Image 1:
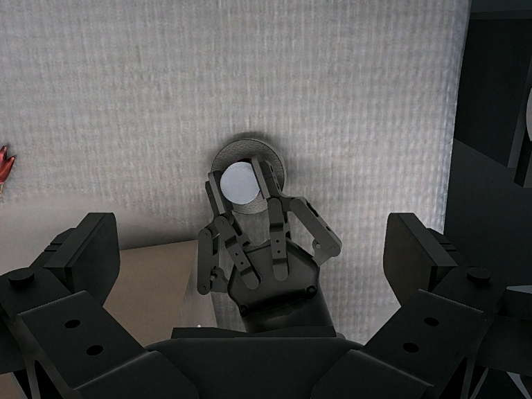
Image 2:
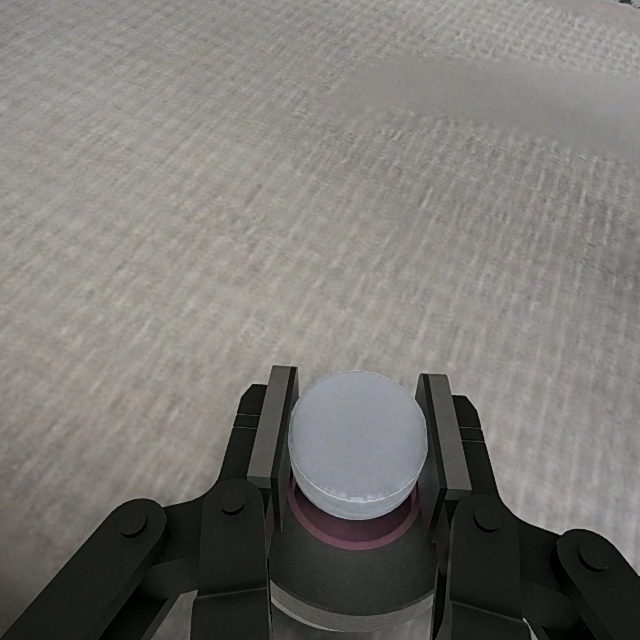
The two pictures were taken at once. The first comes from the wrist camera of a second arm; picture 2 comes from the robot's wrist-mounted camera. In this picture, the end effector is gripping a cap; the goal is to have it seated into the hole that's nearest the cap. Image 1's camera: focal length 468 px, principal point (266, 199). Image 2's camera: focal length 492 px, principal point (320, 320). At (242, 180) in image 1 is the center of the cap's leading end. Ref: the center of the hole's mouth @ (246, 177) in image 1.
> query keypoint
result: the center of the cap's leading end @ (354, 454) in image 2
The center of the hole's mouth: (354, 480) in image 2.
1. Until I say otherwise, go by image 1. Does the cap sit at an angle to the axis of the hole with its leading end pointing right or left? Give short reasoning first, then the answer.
Leading end at (242, 180)
10 mm back along its center line: (240, 183)
If it were straight, that would be at (240, 181)
The difference has a component of 0.6 px right
At about 1.11 px/mm, that's 0.6 / 1.11 = 0.5 mm
Its tail end leans asin(0.5 / 10) = 3° that way, so its leading end points left
Answer: Left
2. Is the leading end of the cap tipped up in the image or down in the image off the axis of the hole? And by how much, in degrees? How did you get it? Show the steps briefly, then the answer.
Leading end at (242, 180)
10 mm back along its center line: (240, 183)
If it were straight, that would be at (240, 181)
The difference has a component of 1.9 px down in the image
At about 1.13 px/mm, that's 1.9 / 1.13 = 1.7 mm
Its tail end leans asin(1.7 / 10) = 10° that way, so its leading end points up in the image
Answer: 10° up
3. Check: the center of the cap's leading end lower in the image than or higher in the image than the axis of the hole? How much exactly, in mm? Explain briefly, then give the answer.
Leading end at (242, 180), hole at (246, 177)
Gap along the axis ≈ 14.2 mm
Pushed straight in, it lands at (246, 178)
Its miss has a component of 0.8 px down in the image
Scale that way ≈ 1.07 px/mm
Offset = 0.8 / 1.07 = 0.7 mm
Answer: 0.7 mm lower
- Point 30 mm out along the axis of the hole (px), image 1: (238, 181)
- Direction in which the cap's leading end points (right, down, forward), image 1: [0.13, -0.33, 0.93]
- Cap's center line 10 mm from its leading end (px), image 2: (356, 439)
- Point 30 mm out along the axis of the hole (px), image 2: (360, 418)
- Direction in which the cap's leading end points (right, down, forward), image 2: [0.01, 0.60, 0.80]
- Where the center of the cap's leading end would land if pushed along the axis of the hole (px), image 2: (352, 481)
